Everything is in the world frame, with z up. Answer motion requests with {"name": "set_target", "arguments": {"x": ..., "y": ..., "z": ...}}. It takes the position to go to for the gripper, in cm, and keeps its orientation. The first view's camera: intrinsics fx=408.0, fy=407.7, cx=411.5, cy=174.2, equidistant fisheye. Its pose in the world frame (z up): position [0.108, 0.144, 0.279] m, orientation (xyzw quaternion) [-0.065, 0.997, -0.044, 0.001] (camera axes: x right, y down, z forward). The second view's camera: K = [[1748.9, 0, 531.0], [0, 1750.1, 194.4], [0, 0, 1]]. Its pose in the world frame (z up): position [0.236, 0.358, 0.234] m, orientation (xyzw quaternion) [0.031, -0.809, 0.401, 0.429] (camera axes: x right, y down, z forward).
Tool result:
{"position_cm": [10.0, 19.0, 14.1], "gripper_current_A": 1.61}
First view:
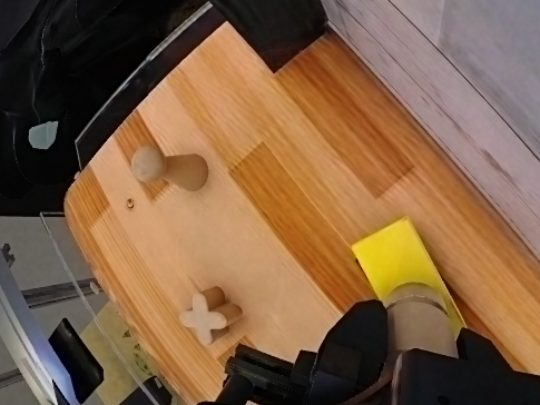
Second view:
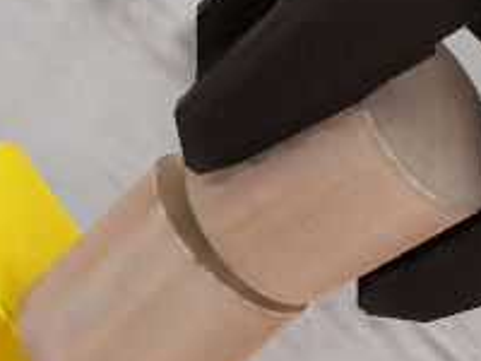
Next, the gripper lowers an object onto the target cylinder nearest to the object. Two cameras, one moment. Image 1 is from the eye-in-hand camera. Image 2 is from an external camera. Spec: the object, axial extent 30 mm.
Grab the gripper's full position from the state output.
[10.0, 19.0, 14.1]
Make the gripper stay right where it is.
{"name": "set_target", "arguments": {"x": 10.0, "y": 19.0, "z": 14.1}}
